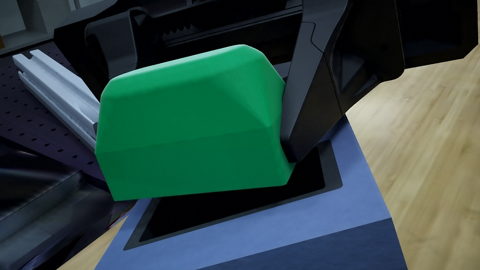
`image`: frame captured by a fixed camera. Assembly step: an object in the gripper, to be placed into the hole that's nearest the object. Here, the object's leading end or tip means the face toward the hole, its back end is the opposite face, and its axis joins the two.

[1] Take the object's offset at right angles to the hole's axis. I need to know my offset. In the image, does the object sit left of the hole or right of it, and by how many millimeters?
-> Left of it, 4.3 mm

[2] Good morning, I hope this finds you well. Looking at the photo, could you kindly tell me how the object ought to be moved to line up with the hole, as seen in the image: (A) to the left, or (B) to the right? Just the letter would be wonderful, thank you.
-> B

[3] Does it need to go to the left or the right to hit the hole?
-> right

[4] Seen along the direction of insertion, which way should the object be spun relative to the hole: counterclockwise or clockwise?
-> It should be spun counterclockwise.

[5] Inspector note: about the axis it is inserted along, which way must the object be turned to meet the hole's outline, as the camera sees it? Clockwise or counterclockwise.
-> counterclockwise

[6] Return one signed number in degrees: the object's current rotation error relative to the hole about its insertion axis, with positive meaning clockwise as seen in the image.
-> 13

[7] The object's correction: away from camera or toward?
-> Toward the camera.

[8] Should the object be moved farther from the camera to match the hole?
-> No

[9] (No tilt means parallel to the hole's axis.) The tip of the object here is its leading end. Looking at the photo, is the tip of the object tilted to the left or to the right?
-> To the left.
